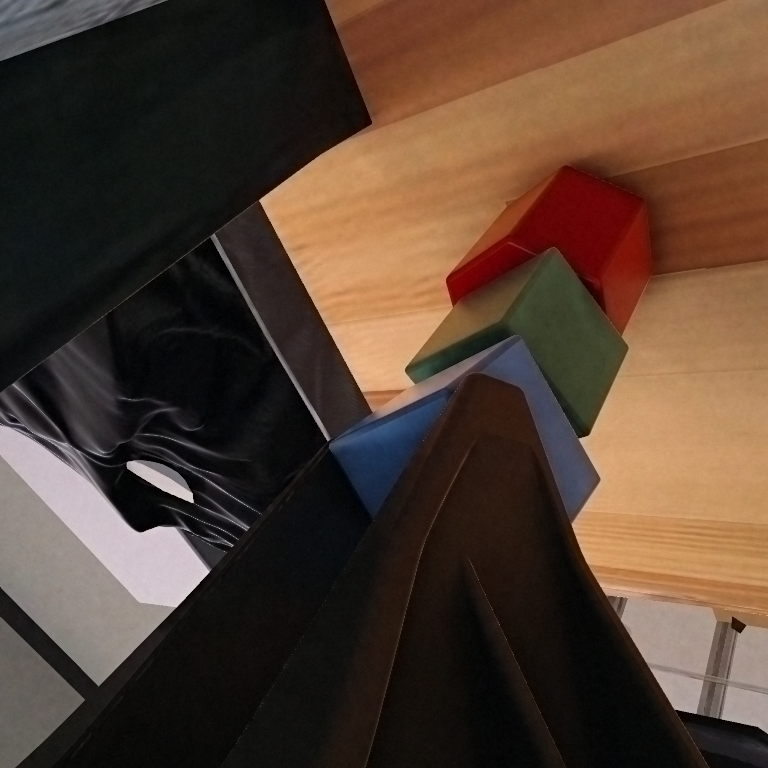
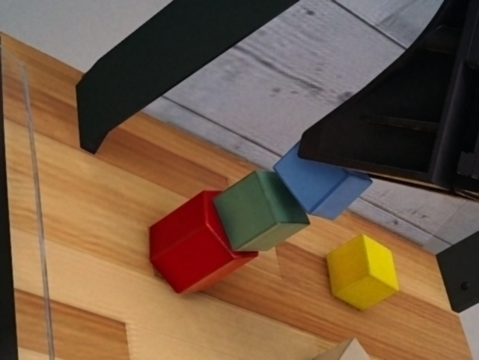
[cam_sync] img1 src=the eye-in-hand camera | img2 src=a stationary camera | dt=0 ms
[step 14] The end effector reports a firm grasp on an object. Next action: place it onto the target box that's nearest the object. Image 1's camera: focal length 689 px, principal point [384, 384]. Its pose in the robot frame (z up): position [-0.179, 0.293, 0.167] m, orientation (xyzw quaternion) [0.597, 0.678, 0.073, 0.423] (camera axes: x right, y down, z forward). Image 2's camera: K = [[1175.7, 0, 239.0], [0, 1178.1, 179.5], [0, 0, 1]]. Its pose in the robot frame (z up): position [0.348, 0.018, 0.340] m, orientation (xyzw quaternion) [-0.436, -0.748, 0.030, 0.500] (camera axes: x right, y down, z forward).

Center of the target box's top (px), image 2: [284, 196]
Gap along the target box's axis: 7 mm
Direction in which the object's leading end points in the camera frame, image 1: [0.54, -0.35, 0.76]
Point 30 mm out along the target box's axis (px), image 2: [331, 166]
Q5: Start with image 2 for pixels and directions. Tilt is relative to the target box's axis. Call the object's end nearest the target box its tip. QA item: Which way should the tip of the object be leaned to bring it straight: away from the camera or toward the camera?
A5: The tip should be leaned 12° away from the camera.
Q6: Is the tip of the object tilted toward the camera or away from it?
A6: toward
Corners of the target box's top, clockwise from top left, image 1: [400, 371], [501, 321], [592, 438], [482, 468]
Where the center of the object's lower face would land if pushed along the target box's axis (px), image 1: [514, 406]
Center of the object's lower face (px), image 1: [499, 431]
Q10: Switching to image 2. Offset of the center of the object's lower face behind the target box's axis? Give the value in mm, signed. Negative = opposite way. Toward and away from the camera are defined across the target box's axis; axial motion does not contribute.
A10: +3
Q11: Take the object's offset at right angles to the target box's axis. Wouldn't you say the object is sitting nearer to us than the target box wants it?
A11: No
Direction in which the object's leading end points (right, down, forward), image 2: [-0.68, 0.67, 0.29]
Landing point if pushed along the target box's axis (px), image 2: [291, 202]
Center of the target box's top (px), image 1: [490, 402]
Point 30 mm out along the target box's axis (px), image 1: [423, 510]
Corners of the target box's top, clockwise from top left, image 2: [255, 168], [289, 172], [312, 224], [278, 223]
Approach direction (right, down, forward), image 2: [-0.72, 0.48, 0.50]
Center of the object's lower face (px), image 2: [302, 194]
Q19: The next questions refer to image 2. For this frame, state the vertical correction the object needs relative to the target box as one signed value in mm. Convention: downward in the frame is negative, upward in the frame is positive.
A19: +4 mm
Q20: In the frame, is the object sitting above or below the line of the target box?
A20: Below
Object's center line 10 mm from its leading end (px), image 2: [317, 180]
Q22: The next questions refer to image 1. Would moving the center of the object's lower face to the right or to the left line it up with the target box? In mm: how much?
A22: Left, 4 mm
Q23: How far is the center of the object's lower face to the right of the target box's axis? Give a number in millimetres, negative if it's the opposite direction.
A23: +4
